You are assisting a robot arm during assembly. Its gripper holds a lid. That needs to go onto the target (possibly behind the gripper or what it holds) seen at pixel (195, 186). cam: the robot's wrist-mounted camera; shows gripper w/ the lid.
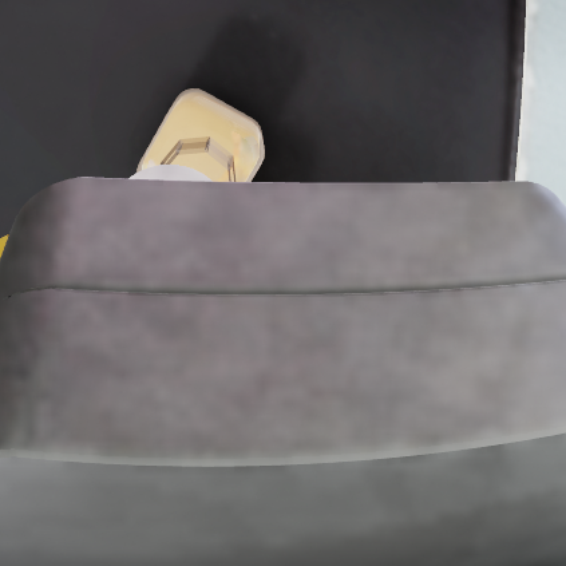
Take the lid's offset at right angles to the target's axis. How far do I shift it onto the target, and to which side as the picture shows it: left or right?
3.9 mm to the right

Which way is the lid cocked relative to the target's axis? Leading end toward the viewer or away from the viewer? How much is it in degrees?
away, 5°

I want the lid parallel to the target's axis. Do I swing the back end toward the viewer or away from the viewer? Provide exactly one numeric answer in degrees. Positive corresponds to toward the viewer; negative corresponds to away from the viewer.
-5

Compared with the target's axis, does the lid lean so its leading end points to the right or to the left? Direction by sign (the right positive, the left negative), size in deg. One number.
-8

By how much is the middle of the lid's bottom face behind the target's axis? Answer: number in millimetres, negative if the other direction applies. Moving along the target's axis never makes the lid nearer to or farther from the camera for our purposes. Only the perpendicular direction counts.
-0.1

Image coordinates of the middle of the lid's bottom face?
(168, 224)

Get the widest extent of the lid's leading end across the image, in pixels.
125 px

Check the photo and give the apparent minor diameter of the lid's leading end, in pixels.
118 px

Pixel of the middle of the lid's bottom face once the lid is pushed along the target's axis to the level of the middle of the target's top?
(182, 182)

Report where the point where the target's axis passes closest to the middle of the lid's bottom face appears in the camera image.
(185, 229)
